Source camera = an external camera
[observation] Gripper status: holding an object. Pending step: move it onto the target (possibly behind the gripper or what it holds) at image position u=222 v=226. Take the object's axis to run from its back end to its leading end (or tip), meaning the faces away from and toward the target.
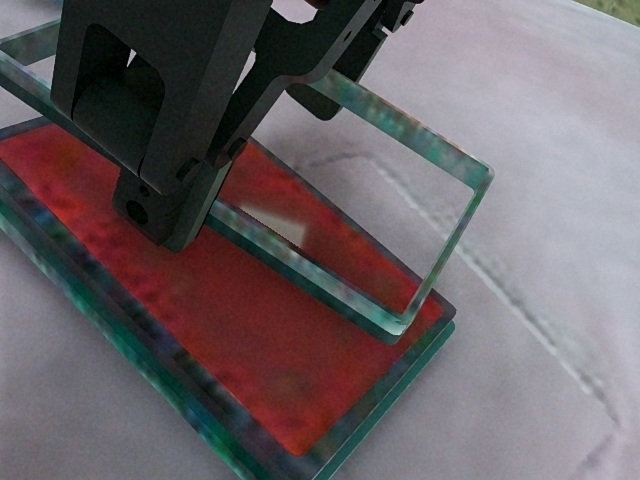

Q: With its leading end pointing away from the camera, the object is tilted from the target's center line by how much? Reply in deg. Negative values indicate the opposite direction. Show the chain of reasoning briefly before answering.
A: Leading end at (260, 138)
10 mm back along its center line: (267, 112)
If it were straight, that would be at (267, 111)
The difference has a component of 0.2 px nearer to the camera
At about 2.08 px/mm, that's 0.2 / 2.08 = 0.1 mm
Its back end leans asin(0.1 / 10) = 1° that way, so its leading end points further from the camera
Answer: 1
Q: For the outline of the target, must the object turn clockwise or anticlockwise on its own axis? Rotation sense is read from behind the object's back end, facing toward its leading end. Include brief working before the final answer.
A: Across its leading end, its midline runs from (91, 31) to (445, 257)
Matched to the target, that would run from (120, 21) to (428, 279)
So it's rolled about 10° anticlockwise
Answer: Clockwise
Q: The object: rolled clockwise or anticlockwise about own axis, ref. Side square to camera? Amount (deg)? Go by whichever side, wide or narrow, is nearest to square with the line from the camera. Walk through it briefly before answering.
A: Across its leading end, its midline runs from (91, 31) to (445, 257)
Square to the camera, that would run from (39, 68) to (458, 201)
So it's rolled about 23° clockwise
Answer: 23° clockwise
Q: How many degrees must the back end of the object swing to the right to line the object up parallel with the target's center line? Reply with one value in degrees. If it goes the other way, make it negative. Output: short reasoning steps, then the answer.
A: Leading end at (260, 138)
10 mm back along its center line: (267, 112)
If it were straight, that would be at (267, 111)
The difference has a component of 0.2 px to the right
At about 3.55 px/mm, that's 0.2 / 3.55 = 0.1 mm
Its back end leans asin(0.1 / 10) = 1° that way, so its leading end points to the left
Answer: -1
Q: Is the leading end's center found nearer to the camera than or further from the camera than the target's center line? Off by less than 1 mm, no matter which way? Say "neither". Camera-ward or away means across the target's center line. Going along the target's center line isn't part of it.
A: Further
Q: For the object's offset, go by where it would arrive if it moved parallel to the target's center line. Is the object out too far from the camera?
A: Yes
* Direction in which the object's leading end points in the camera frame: [-0.30, 0.63, 0.72]
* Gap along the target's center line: 8.8 mm
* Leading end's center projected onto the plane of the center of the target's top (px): (253, 160)
